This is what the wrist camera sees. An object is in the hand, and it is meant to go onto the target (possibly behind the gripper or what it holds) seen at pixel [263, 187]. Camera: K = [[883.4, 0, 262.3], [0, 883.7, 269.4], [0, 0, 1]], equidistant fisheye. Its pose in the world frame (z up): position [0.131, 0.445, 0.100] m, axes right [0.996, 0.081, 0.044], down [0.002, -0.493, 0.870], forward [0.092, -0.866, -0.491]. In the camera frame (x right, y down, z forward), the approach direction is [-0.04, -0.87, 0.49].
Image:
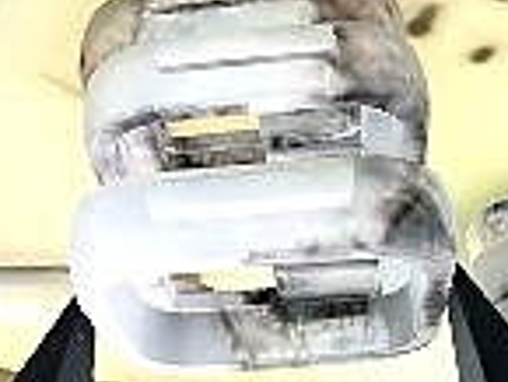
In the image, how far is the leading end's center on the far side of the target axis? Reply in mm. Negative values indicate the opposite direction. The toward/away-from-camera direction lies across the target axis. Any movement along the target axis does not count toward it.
-0.9
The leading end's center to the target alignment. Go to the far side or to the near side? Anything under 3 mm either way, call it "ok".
ok
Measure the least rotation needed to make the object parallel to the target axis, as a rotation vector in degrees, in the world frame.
[-4, 0, 0]
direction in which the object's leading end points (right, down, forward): [-0.04, -0.90, 0.42]
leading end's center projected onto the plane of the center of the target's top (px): (263, 183)
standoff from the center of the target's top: 10.2 mm
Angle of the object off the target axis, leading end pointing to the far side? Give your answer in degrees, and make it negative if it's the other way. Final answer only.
-4
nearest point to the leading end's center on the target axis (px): (266, 247)
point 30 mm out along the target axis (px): (273, 378)
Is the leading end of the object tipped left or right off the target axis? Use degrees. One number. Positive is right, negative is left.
0
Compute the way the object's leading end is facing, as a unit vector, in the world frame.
[0.00, 0.07, -1.00]
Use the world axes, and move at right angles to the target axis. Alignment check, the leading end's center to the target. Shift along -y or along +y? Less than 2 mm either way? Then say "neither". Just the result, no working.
neither
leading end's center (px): (266, 243)
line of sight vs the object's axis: 63 deg
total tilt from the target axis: 4 deg
